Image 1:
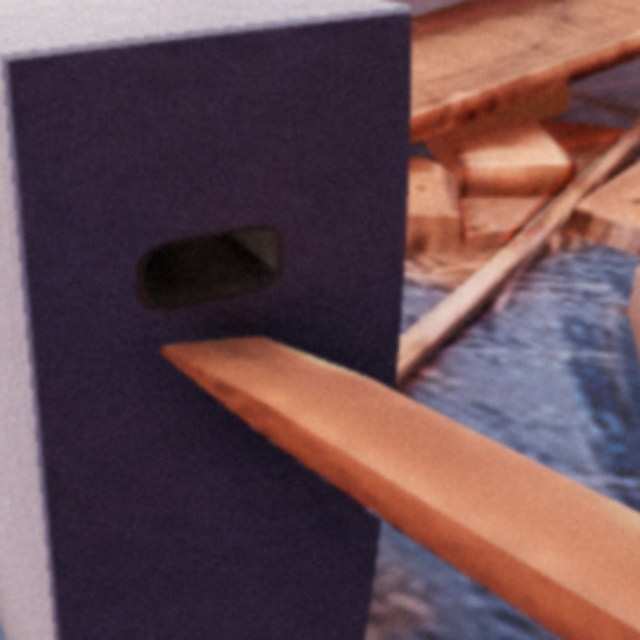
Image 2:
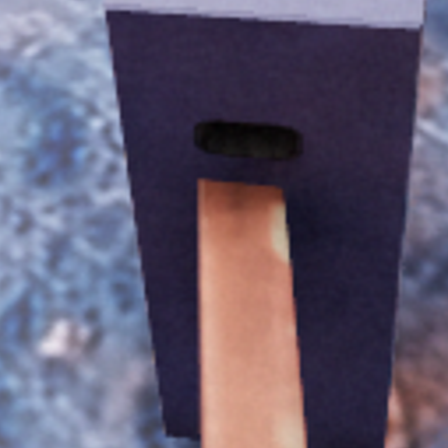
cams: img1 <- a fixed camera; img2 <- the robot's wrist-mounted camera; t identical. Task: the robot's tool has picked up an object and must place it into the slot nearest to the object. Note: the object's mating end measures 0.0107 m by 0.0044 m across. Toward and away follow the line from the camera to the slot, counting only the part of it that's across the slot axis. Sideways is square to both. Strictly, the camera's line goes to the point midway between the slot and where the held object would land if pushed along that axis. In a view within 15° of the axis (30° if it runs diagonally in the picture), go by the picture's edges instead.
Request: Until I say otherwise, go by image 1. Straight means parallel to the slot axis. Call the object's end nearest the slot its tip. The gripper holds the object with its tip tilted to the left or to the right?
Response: The tip is tilted to the left.

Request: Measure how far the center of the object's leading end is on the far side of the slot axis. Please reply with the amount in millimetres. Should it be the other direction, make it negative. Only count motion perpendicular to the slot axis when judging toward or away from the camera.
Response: 4.2

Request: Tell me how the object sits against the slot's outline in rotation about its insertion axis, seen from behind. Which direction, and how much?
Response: Clockwise, 11.9 degrees

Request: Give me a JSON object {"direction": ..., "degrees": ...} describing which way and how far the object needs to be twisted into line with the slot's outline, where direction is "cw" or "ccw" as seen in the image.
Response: {"direction": "ccw", "degrees": 11.9}
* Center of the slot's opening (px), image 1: [211, 267]
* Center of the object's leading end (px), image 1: [213, 344]
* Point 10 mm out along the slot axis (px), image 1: [265, 317]
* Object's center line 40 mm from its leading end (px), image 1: [603, 583]
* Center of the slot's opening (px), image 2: [247, 140]
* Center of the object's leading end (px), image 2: [240, 185]
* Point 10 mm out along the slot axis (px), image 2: [235, 201]
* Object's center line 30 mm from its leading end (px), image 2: [247, 377]
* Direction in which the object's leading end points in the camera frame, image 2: [-0.01, -0.76, 0.65]
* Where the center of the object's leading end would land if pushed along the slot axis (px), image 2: [242, 173]
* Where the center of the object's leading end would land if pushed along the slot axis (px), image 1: [204, 334]

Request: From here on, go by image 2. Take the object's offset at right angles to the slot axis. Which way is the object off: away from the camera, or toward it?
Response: away

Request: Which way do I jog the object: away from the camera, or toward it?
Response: toward
